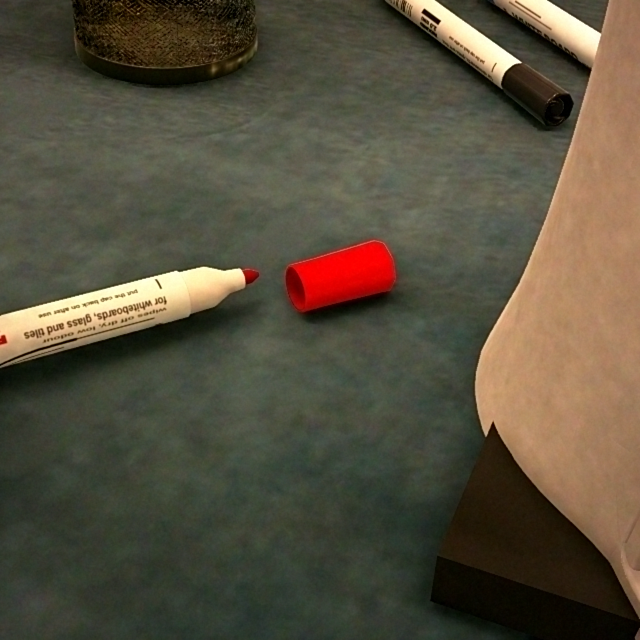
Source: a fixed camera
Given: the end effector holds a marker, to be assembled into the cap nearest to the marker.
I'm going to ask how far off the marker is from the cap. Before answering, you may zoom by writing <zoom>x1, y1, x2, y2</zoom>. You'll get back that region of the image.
<zoom>170, 200, 360, 390</zoom>
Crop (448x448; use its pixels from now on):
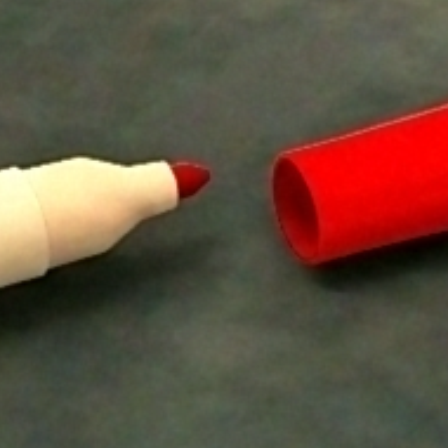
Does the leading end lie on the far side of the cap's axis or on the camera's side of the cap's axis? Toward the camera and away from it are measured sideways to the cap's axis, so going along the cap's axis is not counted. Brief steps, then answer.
Leading end at [208, 174], cap at [295, 209]
Gap along the axis ≈ 8.5 mm
Pushed straight in, it lands at [265, 159]
Its miss has a component of 16.7 px away from the camera
Scale that way ≈ 2.7 px/mm
Offset = 16.7 / 2.7 = 6.2 mm
Final answer: Far side
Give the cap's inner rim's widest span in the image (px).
100 px
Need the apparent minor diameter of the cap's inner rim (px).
37 px
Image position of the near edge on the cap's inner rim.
[314, 205]
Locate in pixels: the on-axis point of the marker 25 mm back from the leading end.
[35, 219]
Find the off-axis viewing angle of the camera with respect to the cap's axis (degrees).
68°
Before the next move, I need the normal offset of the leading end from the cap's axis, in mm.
9.8 mm
